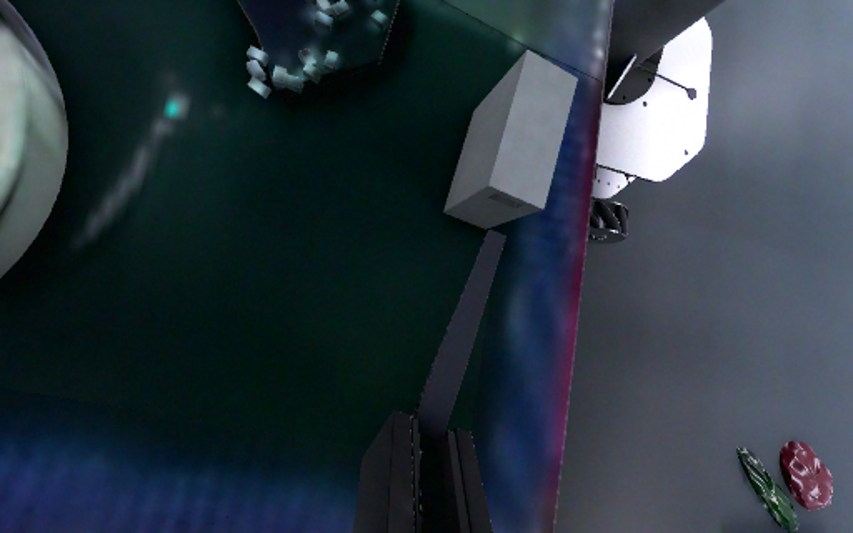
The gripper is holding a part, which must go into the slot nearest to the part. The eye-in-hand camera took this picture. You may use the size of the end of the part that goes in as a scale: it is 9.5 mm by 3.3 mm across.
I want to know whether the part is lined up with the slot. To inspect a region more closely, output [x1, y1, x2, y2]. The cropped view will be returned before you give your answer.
[430, 160, 600, 330]
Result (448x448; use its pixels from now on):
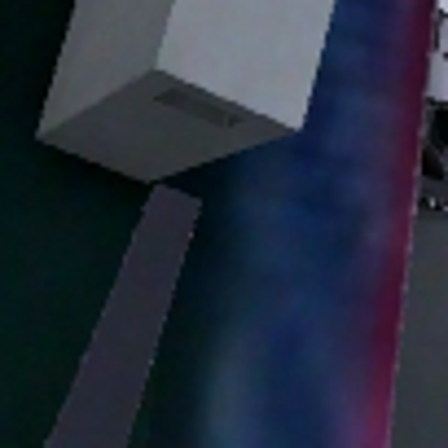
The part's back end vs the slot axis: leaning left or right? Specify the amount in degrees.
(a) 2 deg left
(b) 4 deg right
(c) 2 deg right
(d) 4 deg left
d
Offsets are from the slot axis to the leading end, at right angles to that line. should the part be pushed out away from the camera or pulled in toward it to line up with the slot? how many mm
pulled in toward the camera, 3 mm
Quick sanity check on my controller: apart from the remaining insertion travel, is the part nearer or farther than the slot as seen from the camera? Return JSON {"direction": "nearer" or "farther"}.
{"direction": "farther"}
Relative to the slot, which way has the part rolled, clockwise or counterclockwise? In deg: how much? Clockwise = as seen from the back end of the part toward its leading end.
Can't tell exactly from this view: probably between 2 deg counterclockwise and 33 deg counterclockwise. A closer look or another angle would help.
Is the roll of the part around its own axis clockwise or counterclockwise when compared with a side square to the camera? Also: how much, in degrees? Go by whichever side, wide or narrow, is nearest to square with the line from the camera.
Unclear from this view: probably between 38 deg clockwise and 7 deg clockwise. I'd look again from closer, or from another side.
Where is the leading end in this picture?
x=178, y=192
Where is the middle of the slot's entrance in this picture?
x=199, y=109
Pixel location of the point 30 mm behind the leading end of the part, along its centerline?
x=106, y=388
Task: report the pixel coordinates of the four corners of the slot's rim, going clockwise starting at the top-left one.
x=152, y=98, x=172, y=87, x=247, y=120, x=224, y=129
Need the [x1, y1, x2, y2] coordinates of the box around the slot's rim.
[152, 87, 247, 129]
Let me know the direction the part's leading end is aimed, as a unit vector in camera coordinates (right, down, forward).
[0.36, -0.93, 0.11]
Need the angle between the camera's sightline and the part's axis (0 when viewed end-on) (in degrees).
74 deg
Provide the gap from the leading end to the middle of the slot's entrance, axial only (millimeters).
12 mm
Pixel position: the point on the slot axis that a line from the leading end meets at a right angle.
x=178, y=185
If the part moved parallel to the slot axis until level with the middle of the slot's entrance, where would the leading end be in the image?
x=198, y=118
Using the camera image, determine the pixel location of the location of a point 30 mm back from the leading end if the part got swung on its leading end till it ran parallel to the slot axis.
x=122, y=393
